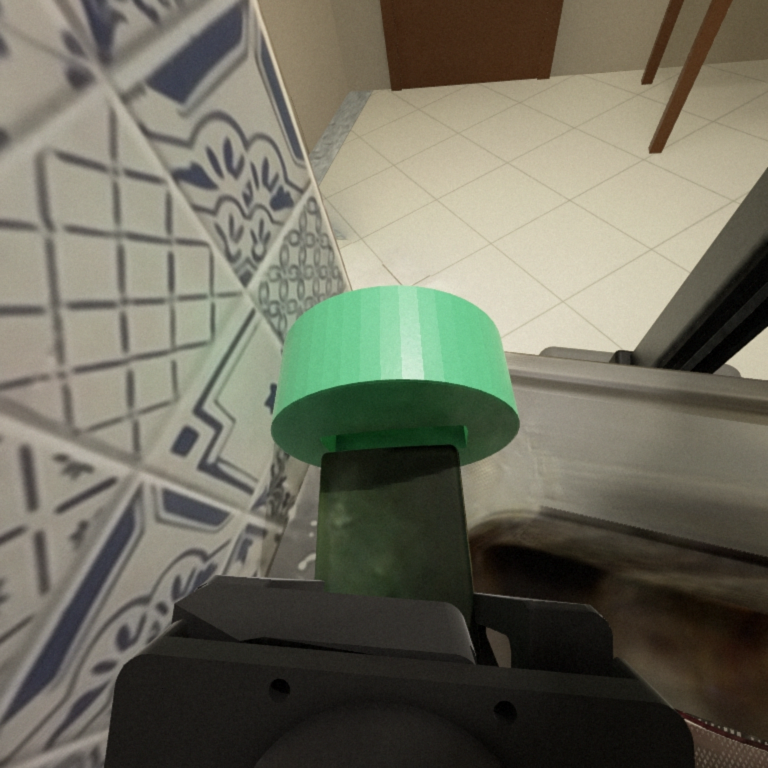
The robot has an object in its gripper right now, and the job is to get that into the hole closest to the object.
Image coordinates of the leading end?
[390, 452]
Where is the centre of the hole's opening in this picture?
[394, 441]
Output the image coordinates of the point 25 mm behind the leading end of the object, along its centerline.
[391, 503]
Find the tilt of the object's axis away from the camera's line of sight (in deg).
74.8
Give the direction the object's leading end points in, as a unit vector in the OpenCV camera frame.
[-0.02, -0.90, 0.44]
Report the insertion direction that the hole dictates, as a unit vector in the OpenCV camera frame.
[-0.02, -0.86, 0.51]
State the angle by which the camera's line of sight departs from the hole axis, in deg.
68.8
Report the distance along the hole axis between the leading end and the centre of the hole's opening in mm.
4.8 mm
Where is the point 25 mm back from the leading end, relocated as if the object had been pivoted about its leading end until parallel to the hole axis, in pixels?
[391, 502]
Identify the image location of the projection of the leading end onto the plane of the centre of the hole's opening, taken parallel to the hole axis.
[389, 443]
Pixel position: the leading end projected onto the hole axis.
[394, 450]
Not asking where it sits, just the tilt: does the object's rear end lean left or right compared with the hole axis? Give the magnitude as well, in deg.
0.3° right
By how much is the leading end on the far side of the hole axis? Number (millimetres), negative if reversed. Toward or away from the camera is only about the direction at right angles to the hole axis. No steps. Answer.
+2.1
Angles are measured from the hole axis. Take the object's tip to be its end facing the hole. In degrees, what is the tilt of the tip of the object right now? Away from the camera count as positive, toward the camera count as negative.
-4.5°
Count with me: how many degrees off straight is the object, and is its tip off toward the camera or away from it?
4.5 degrees, toward the camera.
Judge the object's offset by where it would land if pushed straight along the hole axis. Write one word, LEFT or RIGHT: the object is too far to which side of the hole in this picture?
LEFT
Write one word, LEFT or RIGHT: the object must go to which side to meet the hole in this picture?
RIGHT
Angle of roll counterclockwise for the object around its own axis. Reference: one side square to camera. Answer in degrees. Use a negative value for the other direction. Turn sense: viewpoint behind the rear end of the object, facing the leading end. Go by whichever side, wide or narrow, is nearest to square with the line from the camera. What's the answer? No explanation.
+7.8
